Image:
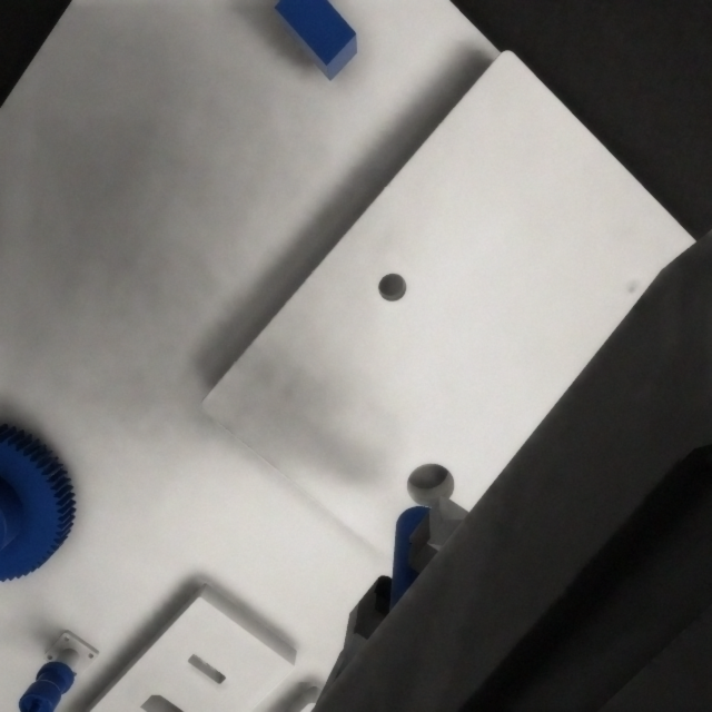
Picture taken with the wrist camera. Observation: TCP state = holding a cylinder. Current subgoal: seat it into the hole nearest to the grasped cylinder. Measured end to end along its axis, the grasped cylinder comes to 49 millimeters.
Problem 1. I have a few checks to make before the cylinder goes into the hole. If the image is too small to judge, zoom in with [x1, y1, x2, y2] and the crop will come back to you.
[340, 450, 490, 600]
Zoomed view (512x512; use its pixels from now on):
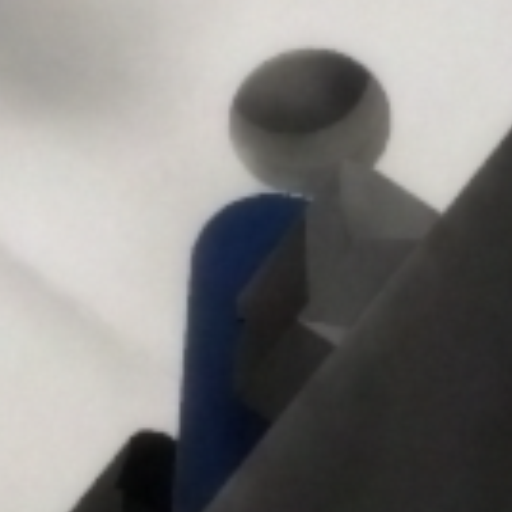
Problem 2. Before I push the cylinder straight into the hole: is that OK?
Not yet. Swing the cylinder's rear end 4 deg right and 4 deg to the far side, pivoting on its leading end. Move the cylinder 6.4 mm right and 3.1 mm to the near side. Then push it straight in.
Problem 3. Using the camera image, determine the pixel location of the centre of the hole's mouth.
(309, 123)
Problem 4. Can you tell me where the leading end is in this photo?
(274, 268)
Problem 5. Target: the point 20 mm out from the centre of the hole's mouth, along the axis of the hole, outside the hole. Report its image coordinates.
(334, 222)
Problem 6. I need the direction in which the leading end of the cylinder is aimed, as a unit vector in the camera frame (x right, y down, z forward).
[0.11, -0.18, 0.98]
